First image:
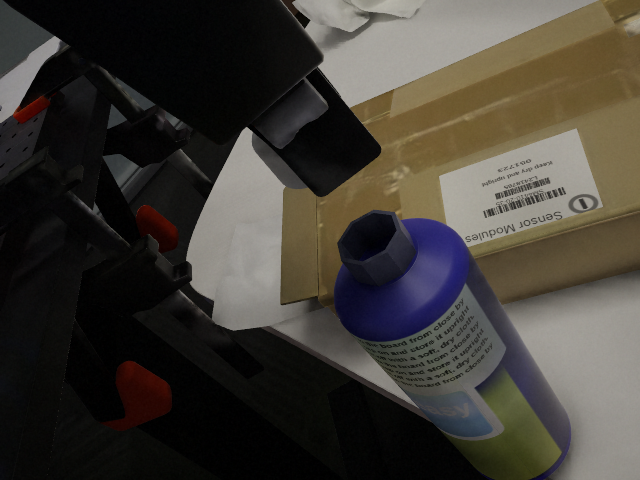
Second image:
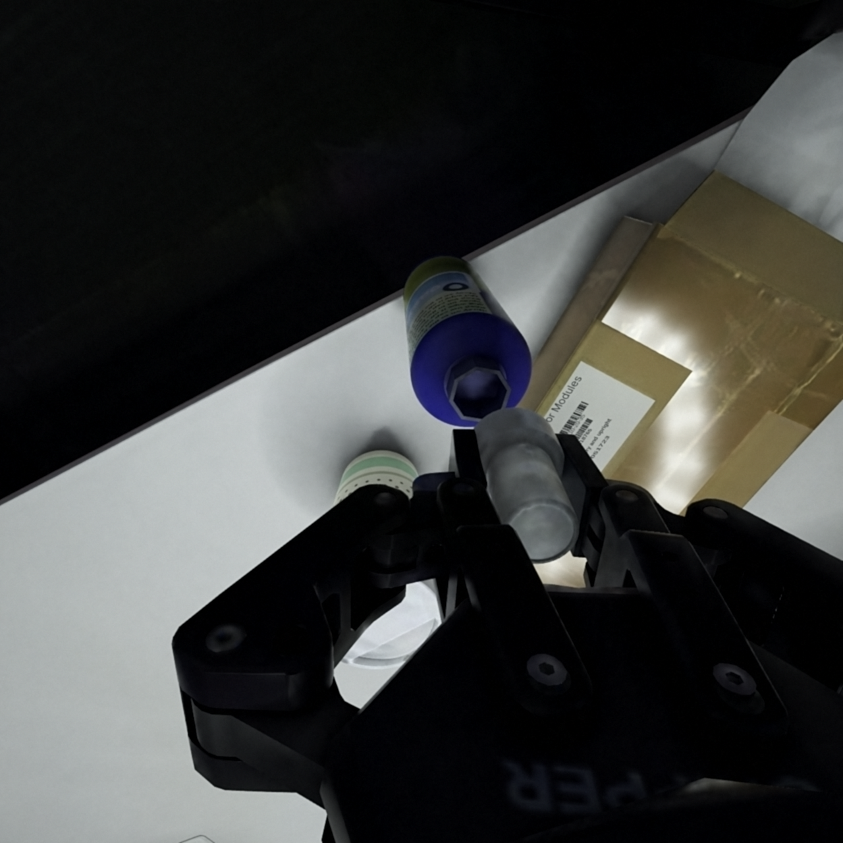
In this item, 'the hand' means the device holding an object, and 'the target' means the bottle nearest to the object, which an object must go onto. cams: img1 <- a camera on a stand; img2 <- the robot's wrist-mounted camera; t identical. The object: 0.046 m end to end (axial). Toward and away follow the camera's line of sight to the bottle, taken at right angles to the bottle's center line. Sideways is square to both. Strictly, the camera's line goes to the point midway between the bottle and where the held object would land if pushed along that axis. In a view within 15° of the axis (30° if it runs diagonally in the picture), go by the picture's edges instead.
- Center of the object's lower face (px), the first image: (318, 151)
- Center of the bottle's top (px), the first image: (368, 236)
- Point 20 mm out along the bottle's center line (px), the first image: (337, 195)
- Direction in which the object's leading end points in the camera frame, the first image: [0.54, 0.55, 0.64]
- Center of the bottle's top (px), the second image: (480, 395)
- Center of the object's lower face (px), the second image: (511, 448)
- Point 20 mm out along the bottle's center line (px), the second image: (489, 420)
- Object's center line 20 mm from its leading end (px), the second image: (522, 479)
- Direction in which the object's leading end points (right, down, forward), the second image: [-0.01, -0.41, 0.91]
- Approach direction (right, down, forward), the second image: [-0.06, -0.46, 0.89]
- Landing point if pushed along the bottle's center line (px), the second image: (492, 403)
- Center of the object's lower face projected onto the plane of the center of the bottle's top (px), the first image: (370, 222)
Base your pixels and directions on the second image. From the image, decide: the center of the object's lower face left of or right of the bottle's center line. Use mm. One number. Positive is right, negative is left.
3.1
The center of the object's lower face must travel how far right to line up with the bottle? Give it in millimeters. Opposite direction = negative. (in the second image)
-3.1
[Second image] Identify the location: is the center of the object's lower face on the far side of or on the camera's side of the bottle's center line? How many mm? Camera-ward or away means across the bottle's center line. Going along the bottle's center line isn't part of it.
4.9 mm to the far side
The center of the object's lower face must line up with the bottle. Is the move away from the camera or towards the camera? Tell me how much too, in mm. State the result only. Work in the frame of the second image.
4.9 mm towards
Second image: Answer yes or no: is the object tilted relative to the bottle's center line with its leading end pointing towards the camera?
No
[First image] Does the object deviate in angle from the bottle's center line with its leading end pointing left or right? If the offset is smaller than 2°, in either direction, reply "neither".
Right
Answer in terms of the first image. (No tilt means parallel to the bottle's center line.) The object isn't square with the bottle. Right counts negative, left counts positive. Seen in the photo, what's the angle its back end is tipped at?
3.4°
